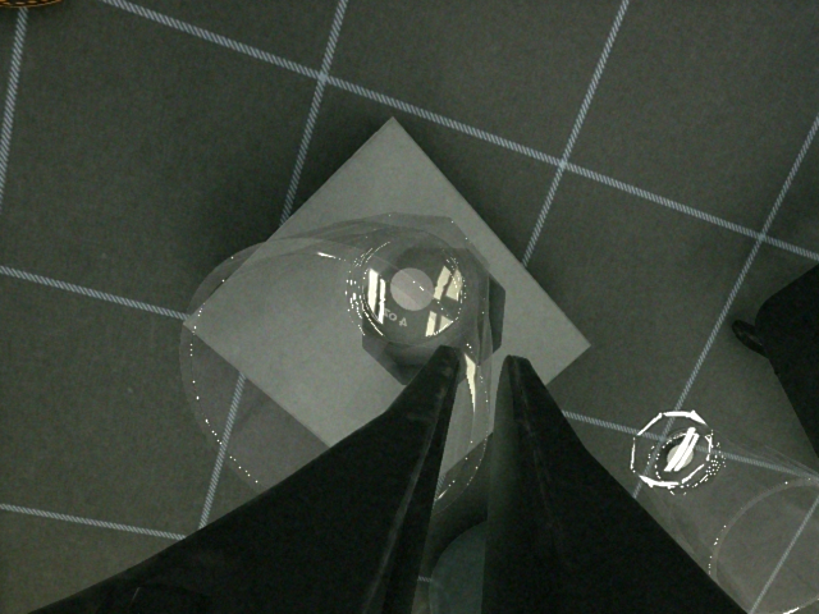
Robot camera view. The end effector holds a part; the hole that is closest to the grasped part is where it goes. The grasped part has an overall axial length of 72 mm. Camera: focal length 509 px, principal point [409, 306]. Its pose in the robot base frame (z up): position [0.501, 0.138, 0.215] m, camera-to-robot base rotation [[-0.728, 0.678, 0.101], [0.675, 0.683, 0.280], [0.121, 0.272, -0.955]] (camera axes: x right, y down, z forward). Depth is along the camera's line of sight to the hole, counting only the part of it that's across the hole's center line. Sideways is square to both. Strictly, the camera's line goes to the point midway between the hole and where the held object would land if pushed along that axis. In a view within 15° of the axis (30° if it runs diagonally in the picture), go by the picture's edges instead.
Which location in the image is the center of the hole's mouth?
[434, 319]

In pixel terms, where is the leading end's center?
[417, 282]

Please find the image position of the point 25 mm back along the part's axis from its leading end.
[394, 311]

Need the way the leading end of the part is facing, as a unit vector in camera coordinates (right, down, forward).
[0.27, -0.36, 0.89]

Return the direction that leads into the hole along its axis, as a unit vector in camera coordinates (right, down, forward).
[-0.12, -0.27, 0.95]

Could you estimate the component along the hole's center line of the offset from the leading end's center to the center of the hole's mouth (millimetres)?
15.9

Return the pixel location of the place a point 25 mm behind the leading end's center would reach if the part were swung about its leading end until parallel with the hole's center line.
[430, 303]

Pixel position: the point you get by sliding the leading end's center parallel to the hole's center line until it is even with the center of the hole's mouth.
[411, 272]

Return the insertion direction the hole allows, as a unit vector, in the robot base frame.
[0.00, 0.00, -1.00]

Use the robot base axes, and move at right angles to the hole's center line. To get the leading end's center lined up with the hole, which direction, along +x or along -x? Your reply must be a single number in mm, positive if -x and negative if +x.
-5.7

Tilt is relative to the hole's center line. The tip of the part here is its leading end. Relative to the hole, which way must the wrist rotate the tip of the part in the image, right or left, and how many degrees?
Left, 22.5 degrees

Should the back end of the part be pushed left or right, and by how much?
Right, 22.5°

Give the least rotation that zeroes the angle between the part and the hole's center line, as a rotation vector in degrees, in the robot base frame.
[-11, -21, 0]

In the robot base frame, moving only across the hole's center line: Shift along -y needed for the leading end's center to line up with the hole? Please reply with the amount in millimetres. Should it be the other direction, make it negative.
-18.2

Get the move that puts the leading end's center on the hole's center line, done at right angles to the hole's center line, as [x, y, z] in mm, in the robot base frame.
[5.7, 18.2, 0.0]

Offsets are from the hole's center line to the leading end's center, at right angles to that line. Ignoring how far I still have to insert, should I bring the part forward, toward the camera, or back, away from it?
I should bring it back.

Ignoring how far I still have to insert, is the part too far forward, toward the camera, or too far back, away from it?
It's too far forward.

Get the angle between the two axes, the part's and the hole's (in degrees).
23.3
